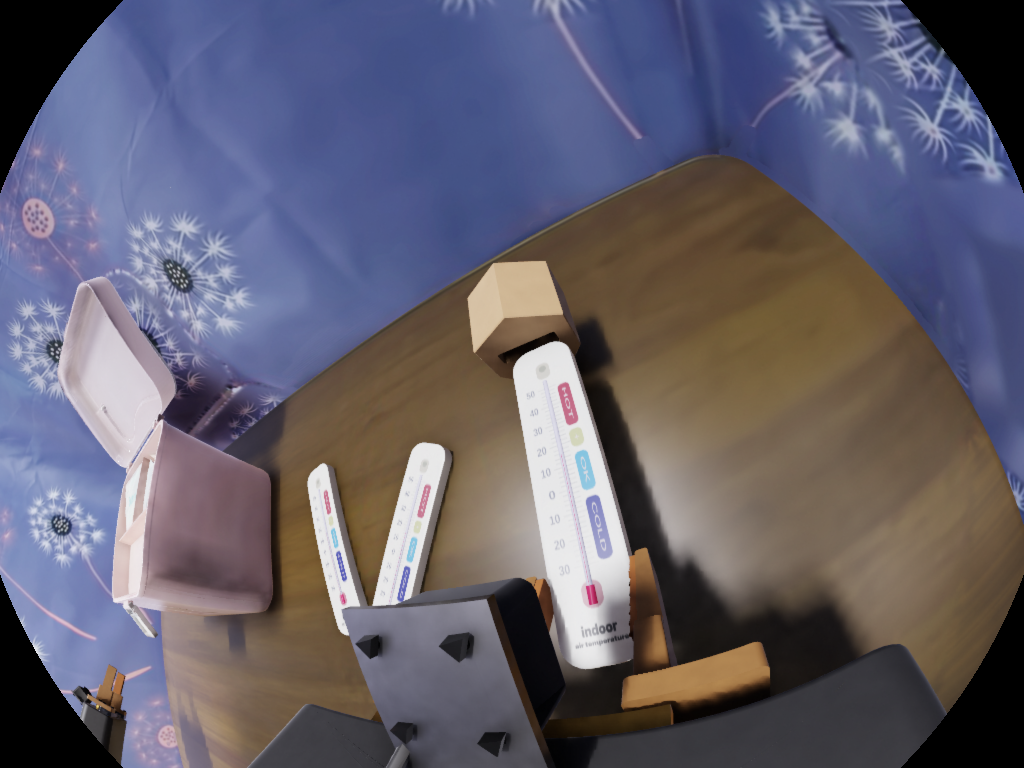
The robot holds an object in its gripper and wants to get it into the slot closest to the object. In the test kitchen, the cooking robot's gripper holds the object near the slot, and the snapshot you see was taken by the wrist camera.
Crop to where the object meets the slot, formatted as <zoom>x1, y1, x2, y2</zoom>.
<zoom>420, 310, 690, 580</zoom>
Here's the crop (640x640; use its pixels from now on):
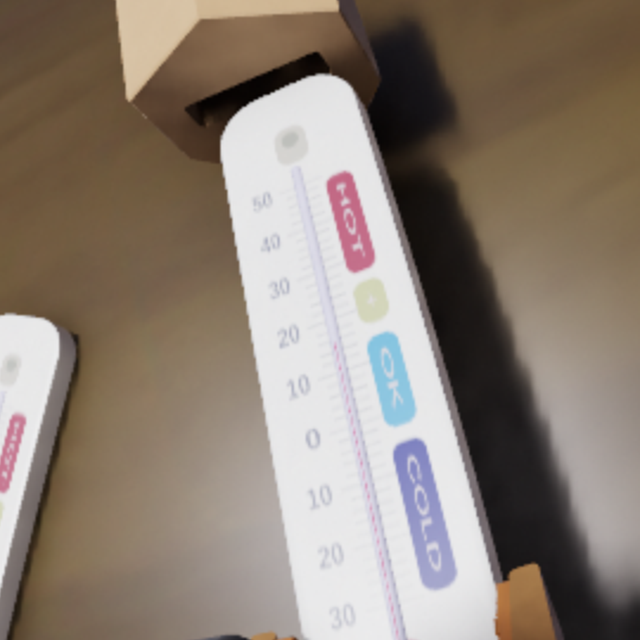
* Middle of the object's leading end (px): (285, 100)
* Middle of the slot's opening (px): (258, 90)
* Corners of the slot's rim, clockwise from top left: (182, 108), (318, 50), (333, 74), (202, 128)
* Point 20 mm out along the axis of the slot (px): (275, 168)
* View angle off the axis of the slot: 53 degrees
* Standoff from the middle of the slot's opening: 2.9 mm
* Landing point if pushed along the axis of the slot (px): (282, 89)
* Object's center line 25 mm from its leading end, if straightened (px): (309, 199)
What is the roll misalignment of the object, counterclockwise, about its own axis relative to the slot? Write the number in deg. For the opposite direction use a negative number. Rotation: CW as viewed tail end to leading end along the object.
0
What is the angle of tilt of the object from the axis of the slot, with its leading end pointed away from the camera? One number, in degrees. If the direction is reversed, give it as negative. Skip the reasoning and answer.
7
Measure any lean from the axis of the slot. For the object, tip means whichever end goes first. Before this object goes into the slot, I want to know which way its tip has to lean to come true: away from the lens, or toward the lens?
Toward the lens
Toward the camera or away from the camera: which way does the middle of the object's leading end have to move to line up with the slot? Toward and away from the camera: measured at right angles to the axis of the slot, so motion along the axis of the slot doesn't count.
Toward
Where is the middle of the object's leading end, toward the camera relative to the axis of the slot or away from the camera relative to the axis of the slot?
Away
